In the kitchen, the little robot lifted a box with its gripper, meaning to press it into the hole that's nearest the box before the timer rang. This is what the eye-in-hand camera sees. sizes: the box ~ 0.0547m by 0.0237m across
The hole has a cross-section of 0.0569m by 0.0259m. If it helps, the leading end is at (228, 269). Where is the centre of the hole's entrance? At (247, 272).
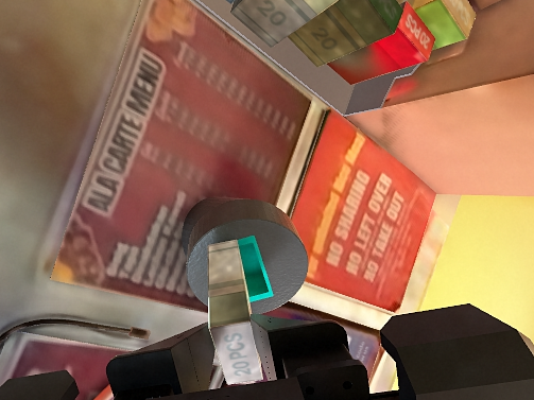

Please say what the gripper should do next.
Roll the box 7 degrees counterclockwise, as seen from its back end. Shift the box 15 mm right and 14 mm away from the camera. Then push it straight in.
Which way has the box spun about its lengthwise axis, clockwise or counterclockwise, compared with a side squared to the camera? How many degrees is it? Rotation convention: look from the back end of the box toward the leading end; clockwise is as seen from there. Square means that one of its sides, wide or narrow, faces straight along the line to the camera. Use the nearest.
Counterclockwise, 6 degrees
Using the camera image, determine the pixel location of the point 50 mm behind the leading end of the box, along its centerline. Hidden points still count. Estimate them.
(233, 313)
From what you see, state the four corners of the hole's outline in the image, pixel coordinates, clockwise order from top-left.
(222, 251), (252, 242), (269, 291), (241, 299)
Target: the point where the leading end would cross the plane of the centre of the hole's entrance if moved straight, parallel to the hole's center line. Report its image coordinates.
(227, 261)
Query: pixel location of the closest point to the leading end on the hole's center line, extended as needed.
(248, 280)
